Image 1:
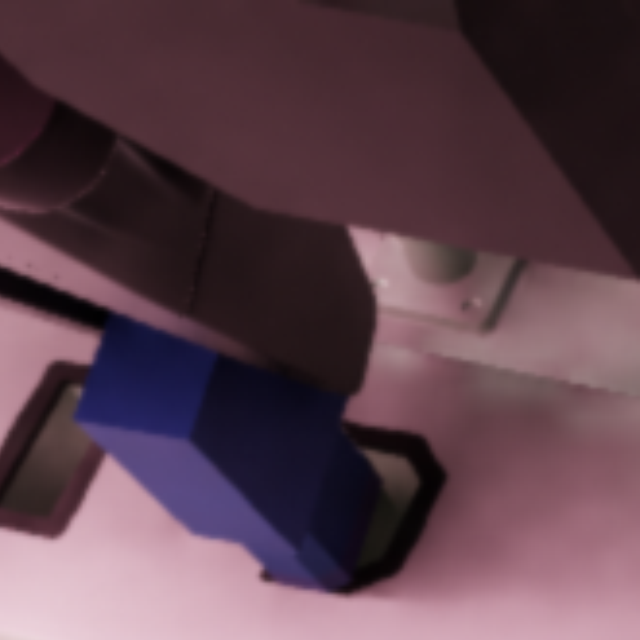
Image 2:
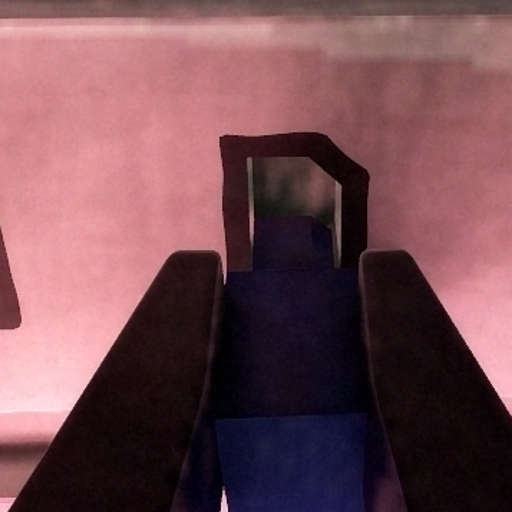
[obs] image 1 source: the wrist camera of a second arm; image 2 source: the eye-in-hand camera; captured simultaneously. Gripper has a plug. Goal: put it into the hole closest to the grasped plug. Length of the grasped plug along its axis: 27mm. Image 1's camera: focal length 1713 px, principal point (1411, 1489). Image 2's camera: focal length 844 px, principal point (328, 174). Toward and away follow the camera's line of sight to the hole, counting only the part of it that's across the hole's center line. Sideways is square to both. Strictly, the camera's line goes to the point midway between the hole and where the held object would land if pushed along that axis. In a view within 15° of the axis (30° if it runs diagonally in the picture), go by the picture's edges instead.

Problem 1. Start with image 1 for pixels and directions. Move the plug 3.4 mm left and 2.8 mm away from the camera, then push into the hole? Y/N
No. That move goes the wrong way. Tilt the plug's tail end 6° right and 4° away from the camera, pivoting on its leading end. Shift the plug 3.4 mm right and 2.8 mm away from the camera. Then push it straight in.

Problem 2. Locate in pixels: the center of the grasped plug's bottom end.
(334, 525)

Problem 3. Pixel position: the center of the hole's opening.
(360, 510)

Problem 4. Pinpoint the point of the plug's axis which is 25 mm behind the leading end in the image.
(173, 348)

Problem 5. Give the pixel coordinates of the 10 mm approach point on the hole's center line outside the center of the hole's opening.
(309, 436)

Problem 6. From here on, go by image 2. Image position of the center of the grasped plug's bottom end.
(295, 275)

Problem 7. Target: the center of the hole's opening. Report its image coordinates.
(295, 231)

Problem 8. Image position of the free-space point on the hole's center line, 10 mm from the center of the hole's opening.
(297, 287)

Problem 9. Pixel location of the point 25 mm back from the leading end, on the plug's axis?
(297, 479)

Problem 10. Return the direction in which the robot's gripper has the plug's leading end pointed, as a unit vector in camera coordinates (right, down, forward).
[-0.04, -0.60, 0.80]

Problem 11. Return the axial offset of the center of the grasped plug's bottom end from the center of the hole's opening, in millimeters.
2.1 mm

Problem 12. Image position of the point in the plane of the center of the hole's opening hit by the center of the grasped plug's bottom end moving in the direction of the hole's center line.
(295, 264)

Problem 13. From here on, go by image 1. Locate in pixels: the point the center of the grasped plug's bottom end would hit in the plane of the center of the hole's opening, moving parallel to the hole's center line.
(345, 539)

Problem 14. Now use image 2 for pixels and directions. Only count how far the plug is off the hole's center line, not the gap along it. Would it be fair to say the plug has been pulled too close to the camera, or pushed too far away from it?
pushed
